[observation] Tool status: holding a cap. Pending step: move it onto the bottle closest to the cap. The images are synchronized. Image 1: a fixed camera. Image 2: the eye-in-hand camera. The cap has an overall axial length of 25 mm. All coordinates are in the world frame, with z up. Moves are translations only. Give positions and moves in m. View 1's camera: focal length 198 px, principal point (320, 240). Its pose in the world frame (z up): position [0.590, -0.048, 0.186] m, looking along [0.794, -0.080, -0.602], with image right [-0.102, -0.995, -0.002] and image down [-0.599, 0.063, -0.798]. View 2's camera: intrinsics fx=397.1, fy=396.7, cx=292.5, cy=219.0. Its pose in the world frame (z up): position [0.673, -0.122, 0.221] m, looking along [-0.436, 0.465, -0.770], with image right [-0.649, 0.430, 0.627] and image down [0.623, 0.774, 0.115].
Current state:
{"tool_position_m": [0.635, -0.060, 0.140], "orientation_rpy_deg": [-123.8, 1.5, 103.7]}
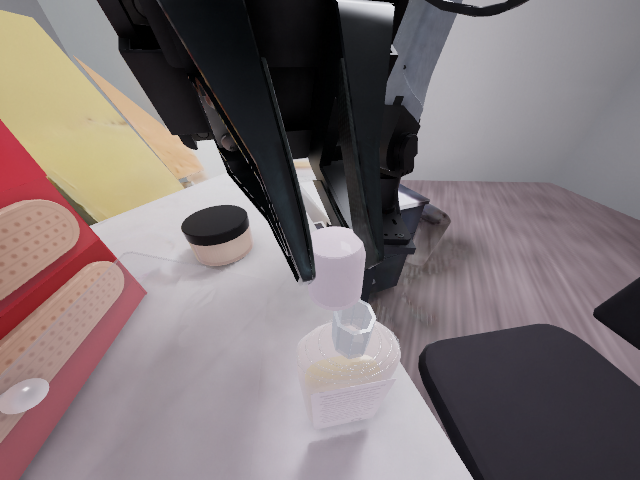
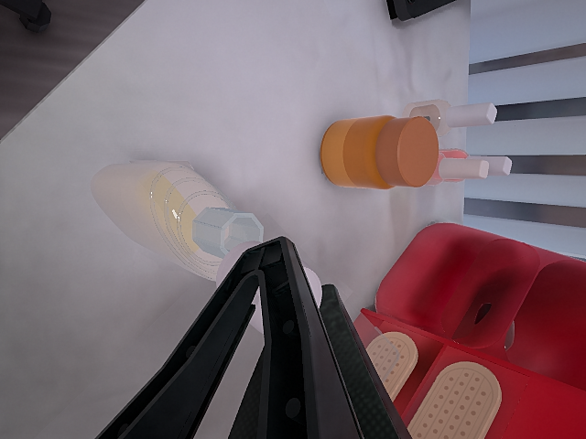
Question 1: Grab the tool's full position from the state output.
[0.635, -0.060, 0.140]
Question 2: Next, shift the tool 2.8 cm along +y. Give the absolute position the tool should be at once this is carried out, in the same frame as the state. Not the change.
[0.635, -0.032, 0.140]
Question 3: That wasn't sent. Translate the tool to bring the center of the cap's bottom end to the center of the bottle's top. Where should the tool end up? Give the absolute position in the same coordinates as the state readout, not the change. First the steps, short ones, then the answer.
Now at [0.635, -0.060, 0.140]
Move by [-0.008, -0.007, -0.007]
x: 0.635 - 0.008 = 0.627
y: -0.060 - 0.007 = -0.067
z: 0.140 - 0.007 = 0.133
Final answer: [0.627, -0.067, 0.133]
